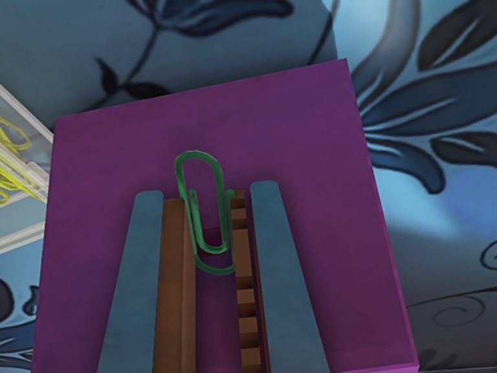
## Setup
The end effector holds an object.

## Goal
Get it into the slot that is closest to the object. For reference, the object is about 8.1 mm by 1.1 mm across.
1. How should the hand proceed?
Swing the object's rear end 9° left and 13° down in the image, pivoting on its leading end. Turn it 14° counterclockwise, as seen from its rear end. Shift the object 5 mm left and 6 mm up in the image. Then slide it straight in.
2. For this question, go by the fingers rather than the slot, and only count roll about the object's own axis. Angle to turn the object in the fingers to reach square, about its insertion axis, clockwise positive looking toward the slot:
-15°
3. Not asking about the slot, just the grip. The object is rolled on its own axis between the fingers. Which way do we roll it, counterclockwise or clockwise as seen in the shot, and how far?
Counterclockwise, 15°
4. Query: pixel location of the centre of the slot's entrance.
(193, 244)
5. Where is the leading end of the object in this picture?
(217, 273)
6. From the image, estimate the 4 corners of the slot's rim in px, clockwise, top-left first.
(160, 236), (226, 225), (228, 253), (160, 264)
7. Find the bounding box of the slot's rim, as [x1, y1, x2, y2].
[160, 225, 228, 264]
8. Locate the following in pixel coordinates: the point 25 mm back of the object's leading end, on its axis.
(203, 174)
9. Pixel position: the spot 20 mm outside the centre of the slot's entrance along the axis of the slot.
(155, 193)
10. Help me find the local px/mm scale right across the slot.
5.4
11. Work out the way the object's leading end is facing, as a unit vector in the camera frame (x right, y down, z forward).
[0.03, 0.66, 0.75]
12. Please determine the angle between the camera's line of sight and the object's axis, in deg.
33°
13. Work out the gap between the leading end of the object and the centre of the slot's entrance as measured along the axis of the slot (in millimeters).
1 mm
